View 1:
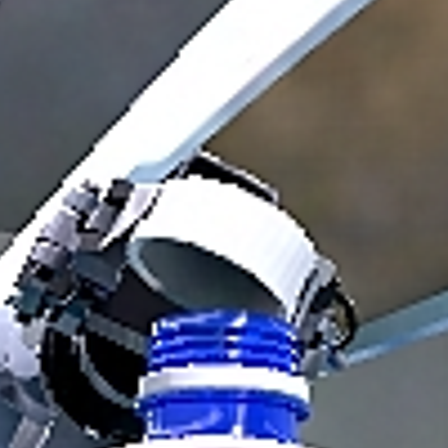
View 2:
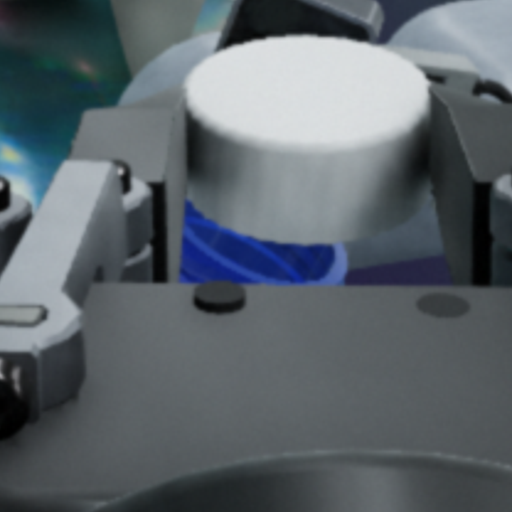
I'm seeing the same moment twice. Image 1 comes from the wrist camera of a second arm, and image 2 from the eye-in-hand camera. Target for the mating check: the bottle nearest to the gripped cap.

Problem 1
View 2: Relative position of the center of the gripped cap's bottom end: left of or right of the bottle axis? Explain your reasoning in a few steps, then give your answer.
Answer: Lower end at (306, 178), bottle at (254, 223)
Gap along the axis ≈ 8.1 mm
Pushed straight on, it lands at (284, 222)
Its miss has a component of 25.9 px right
Scale that way ≈ 6.83 px/mm
Offset = 25.9 / 6.83 = 3.8 mm
=> right
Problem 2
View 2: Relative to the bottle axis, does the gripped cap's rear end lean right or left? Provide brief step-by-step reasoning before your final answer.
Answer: Lower end at (306, 178)
10 mm back along its center line: (306, 117)
If it were straight, that would be at (334, 122)
The difference has a component of 27.3 px left
At about 6.94 px/mm, that's 27.3 / 6.94 = 3.9 mm
Its rear end leans asin(3.9 / 10) = 23° that way, so its lower end points right
=> left
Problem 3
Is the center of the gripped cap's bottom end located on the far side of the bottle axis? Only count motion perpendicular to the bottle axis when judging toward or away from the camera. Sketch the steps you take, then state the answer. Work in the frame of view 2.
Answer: Lower end at (306, 178), bottle at (254, 223)
Gap along the axis ≈ 8.1 mm
Pushed straight on, it lands at (284, 222)
Its miss has a component of 14.0 px away from the camera
Scale that way ≈ 3.22 px/mm
Offset = 14.0 / 3.22 = 4.3 mm
=> yes
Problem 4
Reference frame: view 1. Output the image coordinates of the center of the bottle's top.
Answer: (224, 330)
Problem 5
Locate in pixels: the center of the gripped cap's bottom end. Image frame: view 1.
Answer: (206, 286)
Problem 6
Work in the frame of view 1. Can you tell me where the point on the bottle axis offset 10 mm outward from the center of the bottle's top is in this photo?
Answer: (225, 284)
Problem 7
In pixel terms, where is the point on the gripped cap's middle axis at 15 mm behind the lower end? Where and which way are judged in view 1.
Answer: (236, 228)
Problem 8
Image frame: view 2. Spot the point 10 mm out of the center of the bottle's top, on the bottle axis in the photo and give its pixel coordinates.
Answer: (282, 167)
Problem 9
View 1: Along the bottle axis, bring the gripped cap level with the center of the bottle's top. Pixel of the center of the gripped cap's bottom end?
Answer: (205, 324)
